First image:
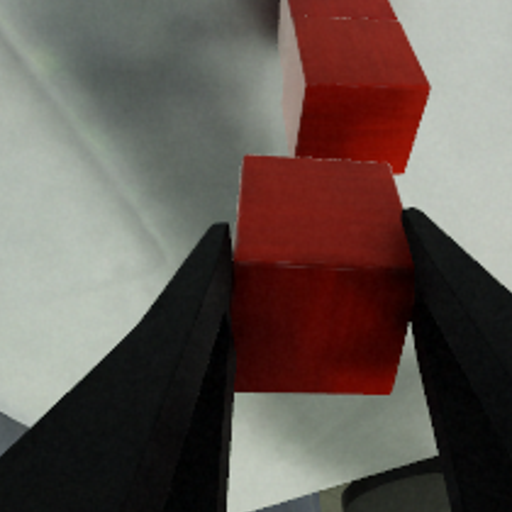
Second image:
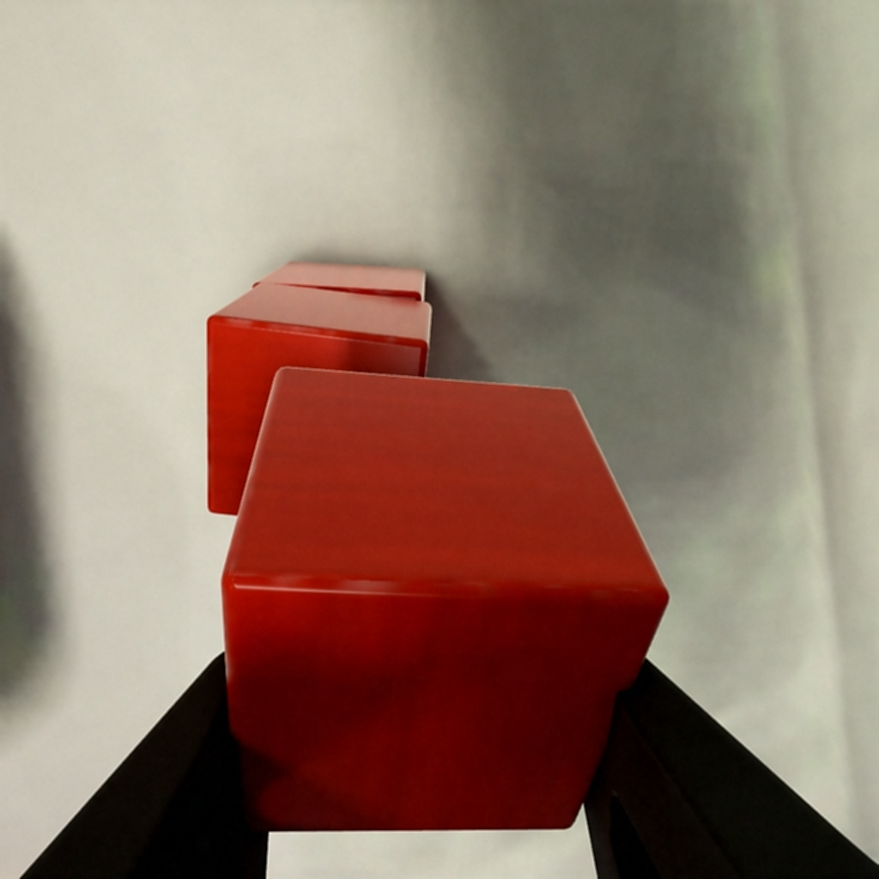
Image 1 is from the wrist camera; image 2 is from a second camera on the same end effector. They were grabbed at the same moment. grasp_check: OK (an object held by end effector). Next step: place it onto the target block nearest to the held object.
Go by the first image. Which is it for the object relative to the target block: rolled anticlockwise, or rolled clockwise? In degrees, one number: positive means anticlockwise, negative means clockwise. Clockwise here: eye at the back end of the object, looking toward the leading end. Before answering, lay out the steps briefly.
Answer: Across its leading end, its midline runs from [237, 212] to [379, 219]
Matched to the target block, that would run from [237, 212] to [379, 219]
So it's rolled about 0°
So: 0

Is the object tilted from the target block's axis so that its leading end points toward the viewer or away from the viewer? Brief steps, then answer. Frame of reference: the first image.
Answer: If it were straight, the object would be seen about 52° from end-on
It's seen about 40° from end-on
Its back end leans 52 - 40 = 12° toward the viewer, so its leading end points away from the viewer
So: away

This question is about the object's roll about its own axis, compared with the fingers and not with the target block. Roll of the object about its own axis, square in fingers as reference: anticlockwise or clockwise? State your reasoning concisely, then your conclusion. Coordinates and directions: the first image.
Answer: Across its leading end, its midline runs from [237, 212] to [379, 219]
Square in the fingers, that would run from [237, 222] to [380, 210]
So it's rolled about 9° clockwise
So: clockwise

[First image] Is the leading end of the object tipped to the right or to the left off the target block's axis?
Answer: right
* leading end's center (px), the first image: [309, 216]
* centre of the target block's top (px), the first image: [359, 134]
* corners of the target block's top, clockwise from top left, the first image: [306, 84], [434, 86], [405, 177], [291, 178]
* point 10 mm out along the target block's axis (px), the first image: [368, 163]
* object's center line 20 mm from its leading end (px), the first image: [315, 286]
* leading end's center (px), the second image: [413, 493]
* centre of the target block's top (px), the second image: [311, 432]
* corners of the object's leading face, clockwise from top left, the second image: [275, 361], [574, 385], [519, 595], [275, 585]
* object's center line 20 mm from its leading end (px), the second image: [422, 625]
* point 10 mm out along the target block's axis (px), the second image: [299, 459]
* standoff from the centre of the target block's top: 22.8 mm
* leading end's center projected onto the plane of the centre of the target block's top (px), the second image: [419, 425]
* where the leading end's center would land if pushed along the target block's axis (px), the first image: [297, 143]

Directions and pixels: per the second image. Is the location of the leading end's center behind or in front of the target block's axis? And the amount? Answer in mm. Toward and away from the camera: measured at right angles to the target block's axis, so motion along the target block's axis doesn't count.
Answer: in front, 5.8 mm

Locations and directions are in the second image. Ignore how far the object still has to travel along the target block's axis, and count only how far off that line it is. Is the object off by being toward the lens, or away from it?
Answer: Toward the lens, 5.8 mm.
